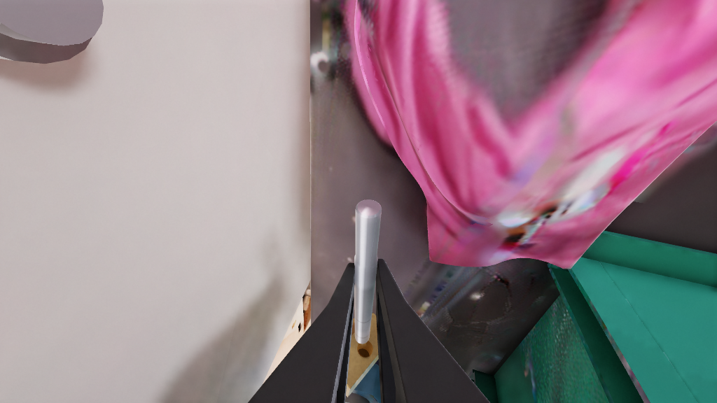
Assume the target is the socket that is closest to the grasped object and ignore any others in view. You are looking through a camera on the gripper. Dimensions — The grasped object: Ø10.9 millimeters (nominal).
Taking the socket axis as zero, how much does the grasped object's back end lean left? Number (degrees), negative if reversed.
4

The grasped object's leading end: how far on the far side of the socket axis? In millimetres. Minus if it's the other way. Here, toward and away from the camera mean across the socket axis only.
2.7

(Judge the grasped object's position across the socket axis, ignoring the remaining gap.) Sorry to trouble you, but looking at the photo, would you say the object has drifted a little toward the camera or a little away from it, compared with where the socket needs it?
away

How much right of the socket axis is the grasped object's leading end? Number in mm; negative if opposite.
-4.7

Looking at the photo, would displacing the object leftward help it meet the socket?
No

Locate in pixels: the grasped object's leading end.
(362, 336)

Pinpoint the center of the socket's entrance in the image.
(365, 348)

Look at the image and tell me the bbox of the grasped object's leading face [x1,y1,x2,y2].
[354, 328, 369, 344]

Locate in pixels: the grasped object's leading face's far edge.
(364, 328)

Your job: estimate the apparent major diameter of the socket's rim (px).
18 px

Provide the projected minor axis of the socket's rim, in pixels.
16 px

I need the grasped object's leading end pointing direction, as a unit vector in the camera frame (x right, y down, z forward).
[-0.01, 0.71, 0.70]

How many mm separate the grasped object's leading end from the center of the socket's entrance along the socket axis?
15.6 mm

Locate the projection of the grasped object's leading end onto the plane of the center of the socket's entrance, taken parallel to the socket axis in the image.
(360, 342)

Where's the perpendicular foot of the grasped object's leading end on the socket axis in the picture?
(367, 342)

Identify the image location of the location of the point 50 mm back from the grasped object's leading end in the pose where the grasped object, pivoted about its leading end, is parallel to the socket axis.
(369, 308)
